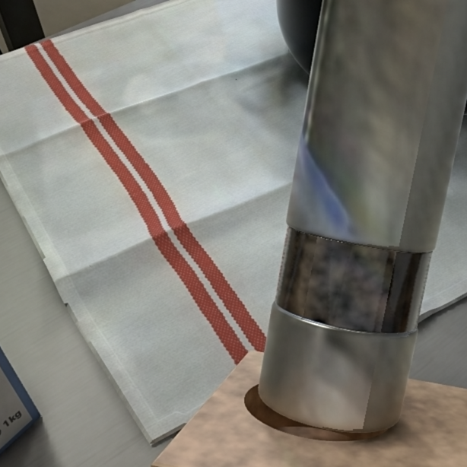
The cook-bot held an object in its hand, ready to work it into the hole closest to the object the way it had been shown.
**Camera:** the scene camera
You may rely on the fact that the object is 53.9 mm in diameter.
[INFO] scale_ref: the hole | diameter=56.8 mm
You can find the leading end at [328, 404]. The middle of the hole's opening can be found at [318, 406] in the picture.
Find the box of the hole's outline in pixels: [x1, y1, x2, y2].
[244, 377, 393, 441]
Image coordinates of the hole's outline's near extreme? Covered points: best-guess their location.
[313, 439]
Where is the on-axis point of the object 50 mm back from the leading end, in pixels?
[352, 274]
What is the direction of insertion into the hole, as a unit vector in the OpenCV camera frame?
[-0.11, 0.96, 0.25]
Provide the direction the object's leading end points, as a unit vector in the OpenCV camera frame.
[-0.16, 0.97, 0.19]
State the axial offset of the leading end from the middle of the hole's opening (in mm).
2.1 mm
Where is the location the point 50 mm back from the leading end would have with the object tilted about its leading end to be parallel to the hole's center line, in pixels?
[345, 275]
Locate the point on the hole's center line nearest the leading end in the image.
[319, 400]
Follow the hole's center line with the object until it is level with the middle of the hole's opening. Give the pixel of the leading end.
[327, 409]
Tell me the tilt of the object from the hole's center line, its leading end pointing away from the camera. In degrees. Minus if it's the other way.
-4
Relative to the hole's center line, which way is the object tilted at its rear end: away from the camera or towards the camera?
away
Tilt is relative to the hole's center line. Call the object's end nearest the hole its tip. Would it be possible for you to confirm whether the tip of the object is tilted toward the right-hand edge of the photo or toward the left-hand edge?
It is tilted toward the left-hand edge.
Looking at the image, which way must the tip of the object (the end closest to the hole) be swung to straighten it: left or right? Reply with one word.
right
